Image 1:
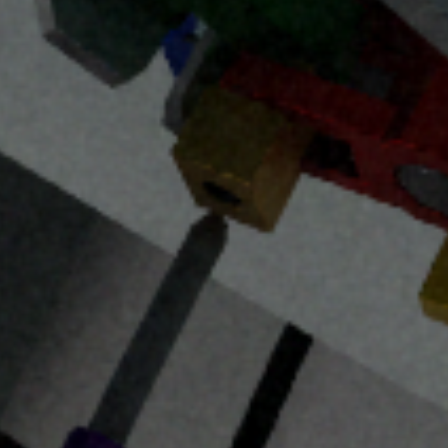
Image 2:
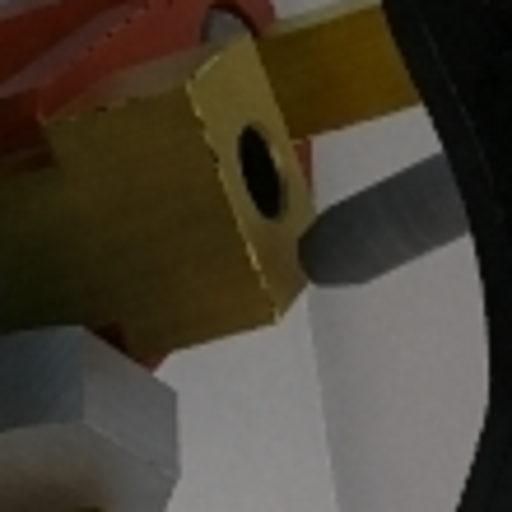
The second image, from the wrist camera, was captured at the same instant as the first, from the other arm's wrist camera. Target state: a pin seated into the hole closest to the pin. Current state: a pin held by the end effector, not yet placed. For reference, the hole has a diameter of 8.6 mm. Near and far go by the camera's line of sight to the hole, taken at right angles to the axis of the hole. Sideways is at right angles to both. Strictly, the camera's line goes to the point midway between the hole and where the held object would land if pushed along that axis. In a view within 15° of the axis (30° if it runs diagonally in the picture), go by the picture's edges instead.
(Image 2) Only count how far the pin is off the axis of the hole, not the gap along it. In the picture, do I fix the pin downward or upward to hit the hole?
Fix it upward in the picture.
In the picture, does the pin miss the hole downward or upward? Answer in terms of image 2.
It misses downward in the picture.
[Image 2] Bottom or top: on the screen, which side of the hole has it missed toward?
bottom
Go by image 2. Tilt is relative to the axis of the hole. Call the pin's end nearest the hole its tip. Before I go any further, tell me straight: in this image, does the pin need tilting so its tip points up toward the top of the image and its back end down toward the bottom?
Yes
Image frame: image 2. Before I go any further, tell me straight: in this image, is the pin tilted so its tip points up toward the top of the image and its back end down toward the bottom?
No
